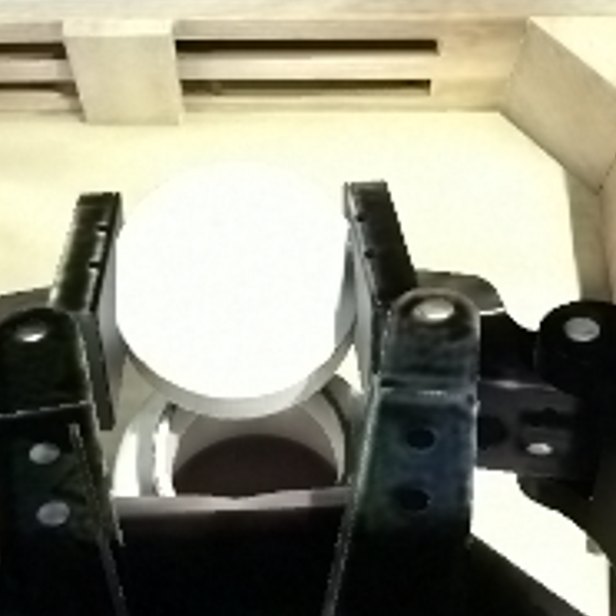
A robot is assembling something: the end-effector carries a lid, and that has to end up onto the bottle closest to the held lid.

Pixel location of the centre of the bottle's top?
(254, 450)
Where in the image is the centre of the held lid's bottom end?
(237, 300)
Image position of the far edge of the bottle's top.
(246, 356)
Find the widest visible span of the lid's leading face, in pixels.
245 px
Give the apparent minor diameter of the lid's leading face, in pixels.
227 px
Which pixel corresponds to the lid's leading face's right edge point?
(359, 288)
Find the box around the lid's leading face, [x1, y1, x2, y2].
[115, 191, 359, 418]
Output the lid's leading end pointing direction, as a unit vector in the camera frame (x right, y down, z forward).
[0.08, 0.52, 0.85]
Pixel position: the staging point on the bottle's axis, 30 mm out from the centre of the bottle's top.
(250, 402)
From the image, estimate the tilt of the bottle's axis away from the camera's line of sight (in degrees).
14°
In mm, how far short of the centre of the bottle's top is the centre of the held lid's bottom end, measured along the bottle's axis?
Hard to tell from nearly end-on: roughly 6 to 25 mm. A side view would help.
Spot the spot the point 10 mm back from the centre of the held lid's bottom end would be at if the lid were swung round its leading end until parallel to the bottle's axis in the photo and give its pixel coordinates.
(235, 275)
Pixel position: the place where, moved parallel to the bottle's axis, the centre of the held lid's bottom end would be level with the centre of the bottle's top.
(241, 339)
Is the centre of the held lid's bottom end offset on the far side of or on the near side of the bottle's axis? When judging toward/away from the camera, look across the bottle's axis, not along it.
far side
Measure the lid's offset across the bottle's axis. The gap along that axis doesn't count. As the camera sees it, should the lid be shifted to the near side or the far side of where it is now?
the near side
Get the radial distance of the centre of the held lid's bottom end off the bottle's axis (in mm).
20.8 mm
